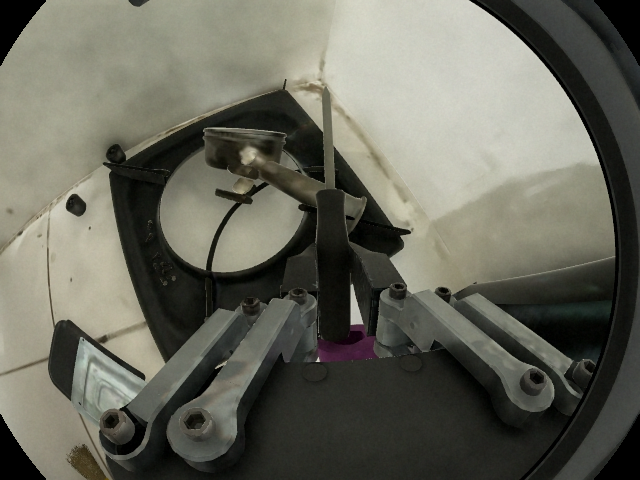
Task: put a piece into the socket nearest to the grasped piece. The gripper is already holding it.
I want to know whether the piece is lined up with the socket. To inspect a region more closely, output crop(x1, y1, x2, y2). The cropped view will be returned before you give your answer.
crop(240, 210, 420, 390)
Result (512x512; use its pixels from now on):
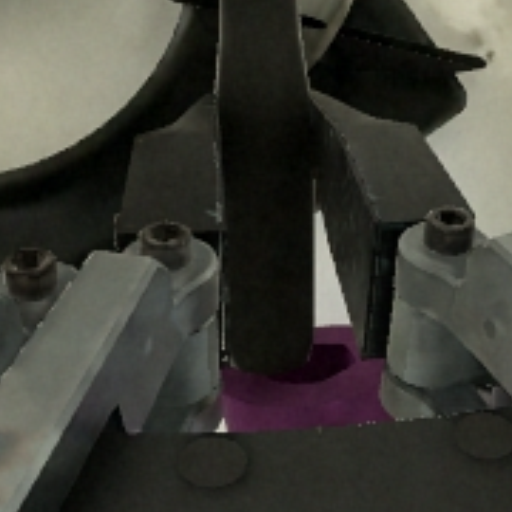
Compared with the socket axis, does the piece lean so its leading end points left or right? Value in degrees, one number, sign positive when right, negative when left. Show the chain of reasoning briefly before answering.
Leading end at [268, 362]
50 mm back along its center line: [262, 110]
If it were straight, that would be at [224, 113]
The difference has a component of 37.8 px right
At about 5.48 px/mm, that's 37.8 / 5.48 = 6.9 mm
Its rear end leans asin(6.9 / 50) = 8° that way, so its leading end points left
Final answer: -8
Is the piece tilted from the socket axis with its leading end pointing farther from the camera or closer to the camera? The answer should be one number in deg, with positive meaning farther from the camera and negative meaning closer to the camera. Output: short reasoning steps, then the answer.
If it were straight, the piece would be seen about 65° from end-on
It's seen about 64° from end-on
Its rear end leans 65 - 64 = 1° closer to the camera, so its leading end points farther from the camera
Final answer: +1
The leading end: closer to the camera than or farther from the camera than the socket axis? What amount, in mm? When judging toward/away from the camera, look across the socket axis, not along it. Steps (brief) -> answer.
Leading end at [268, 362], socket at [309, 362]
Gap along the axis ≈ 2.9 mm
Pushed straight in, it lands at [270, 375]
Its miss has a component of 6.6 px closer to the camera
Scale that way ≈ 2.12 px/mm
Offset = 6.6 / 2.12 = 3.1 mm
Final answer: 3.1 mm closer
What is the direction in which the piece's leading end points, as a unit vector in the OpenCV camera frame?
[0.03, 1.00, 0.06]
